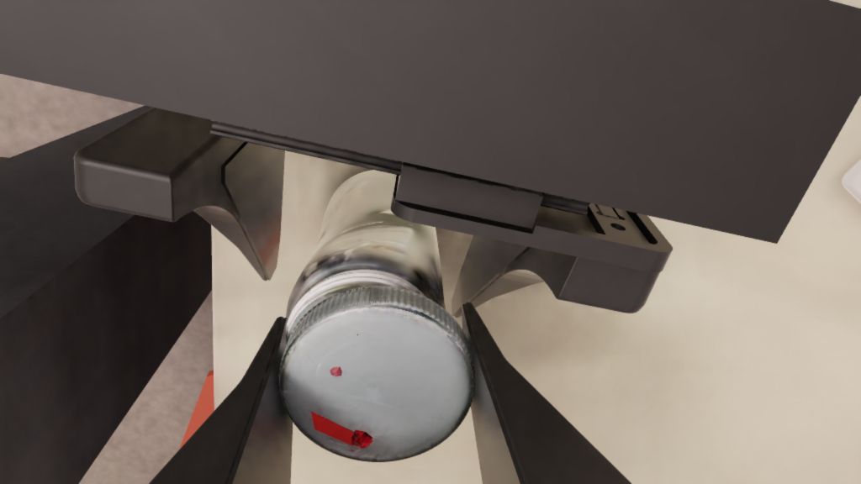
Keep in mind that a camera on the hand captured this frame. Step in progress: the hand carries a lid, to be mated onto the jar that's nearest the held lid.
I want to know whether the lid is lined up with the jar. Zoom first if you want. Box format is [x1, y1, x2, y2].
[250, 160, 570, 480]
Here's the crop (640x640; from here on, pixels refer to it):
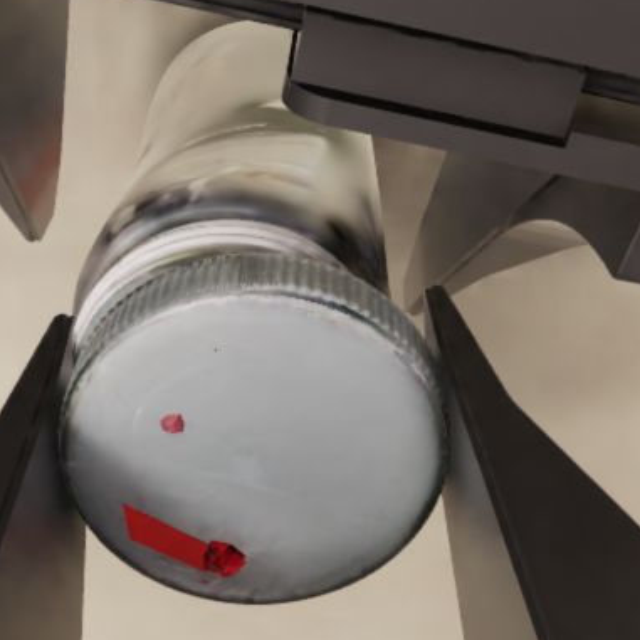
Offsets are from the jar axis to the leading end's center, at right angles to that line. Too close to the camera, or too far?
Too far.
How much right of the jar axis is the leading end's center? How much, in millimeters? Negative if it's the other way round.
4.9
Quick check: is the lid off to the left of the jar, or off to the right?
It's off to the right.
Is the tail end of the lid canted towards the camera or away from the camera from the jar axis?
Away
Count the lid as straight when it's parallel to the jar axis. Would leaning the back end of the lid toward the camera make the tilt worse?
No
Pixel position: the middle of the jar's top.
(226, 390)
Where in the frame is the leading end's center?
(259, 413)
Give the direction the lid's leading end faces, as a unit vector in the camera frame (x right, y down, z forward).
[-0.03, -0.41, 0.91]
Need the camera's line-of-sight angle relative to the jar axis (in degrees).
34°
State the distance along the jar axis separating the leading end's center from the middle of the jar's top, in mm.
3.8 mm
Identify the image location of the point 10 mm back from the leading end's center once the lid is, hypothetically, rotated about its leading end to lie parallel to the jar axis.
(255, 457)
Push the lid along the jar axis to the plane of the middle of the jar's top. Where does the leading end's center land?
(260, 398)
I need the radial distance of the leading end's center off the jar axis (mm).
5.0 mm
